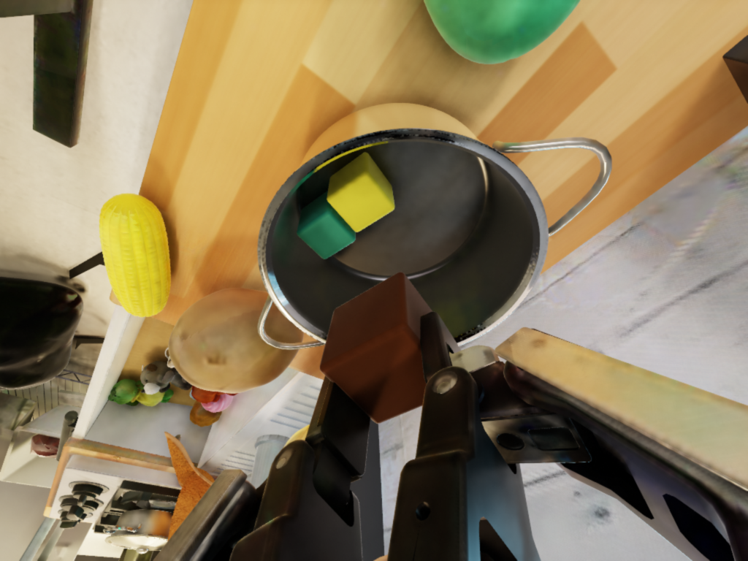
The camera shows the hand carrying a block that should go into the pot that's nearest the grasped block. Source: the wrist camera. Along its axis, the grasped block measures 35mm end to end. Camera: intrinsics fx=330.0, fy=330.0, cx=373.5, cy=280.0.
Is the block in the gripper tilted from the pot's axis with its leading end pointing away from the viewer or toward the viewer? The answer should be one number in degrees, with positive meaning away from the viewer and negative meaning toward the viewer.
11
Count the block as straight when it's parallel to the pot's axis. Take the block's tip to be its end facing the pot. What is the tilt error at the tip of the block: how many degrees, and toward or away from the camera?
11° away from the camera
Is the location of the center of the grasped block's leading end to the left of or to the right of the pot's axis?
left
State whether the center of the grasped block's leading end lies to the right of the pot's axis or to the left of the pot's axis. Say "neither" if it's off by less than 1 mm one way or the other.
left
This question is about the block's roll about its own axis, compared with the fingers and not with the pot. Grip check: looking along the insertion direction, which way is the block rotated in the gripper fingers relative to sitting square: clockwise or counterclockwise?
Counterclockwise
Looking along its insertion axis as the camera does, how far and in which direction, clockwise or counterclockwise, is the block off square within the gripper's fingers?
It's 2° counterclockwise off square in the fingers.
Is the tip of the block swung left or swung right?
It's swung right.
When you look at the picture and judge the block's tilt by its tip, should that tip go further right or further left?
The tip should go further left.
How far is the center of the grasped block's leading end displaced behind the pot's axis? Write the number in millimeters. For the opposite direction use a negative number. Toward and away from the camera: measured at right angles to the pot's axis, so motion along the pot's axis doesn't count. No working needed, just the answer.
4.8
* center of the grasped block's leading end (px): [389, 318]
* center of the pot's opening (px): [401, 275]
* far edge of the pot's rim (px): [406, 354]
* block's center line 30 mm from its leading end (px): [389, 370]
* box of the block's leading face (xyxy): [332, 268, 445, 359]
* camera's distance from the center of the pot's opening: 15.3 cm
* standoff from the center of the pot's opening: 21.2 mm
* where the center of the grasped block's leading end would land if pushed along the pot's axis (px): [387, 284]
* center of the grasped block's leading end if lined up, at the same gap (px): [405, 309]
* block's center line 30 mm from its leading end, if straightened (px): [393, 381]
